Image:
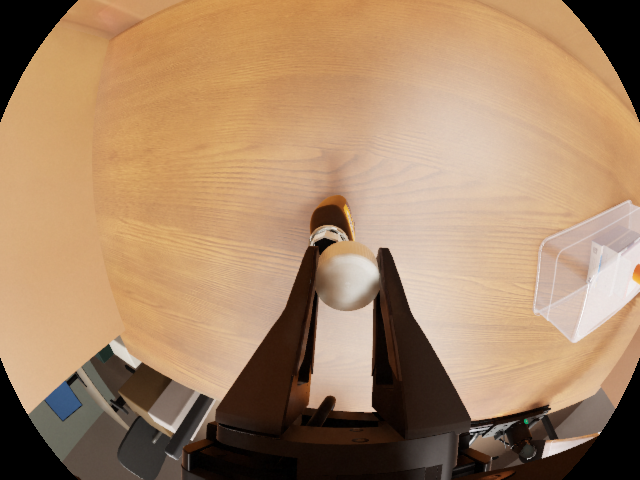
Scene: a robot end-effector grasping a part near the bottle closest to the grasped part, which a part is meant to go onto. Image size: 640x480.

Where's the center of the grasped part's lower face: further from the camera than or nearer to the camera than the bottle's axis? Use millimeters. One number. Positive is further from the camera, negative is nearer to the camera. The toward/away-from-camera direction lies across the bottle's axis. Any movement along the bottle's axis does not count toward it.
-11.4
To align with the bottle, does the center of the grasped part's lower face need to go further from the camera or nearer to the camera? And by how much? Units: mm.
Further, 11.4 mm
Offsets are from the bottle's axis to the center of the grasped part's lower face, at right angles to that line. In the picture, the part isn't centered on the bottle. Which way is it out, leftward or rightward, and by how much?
Rightward, 13.9 mm
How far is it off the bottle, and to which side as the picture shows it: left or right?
13.9 mm to the right
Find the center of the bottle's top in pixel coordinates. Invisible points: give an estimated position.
(325, 253)
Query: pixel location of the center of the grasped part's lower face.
(347, 269)
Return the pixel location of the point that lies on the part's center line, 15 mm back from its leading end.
(347, 284)
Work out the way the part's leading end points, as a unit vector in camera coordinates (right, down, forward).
[0.10, -0.32, 0.94]
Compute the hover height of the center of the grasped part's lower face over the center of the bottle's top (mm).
40.6 mm
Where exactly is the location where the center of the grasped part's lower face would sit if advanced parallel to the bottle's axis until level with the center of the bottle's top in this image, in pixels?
(350, 242)
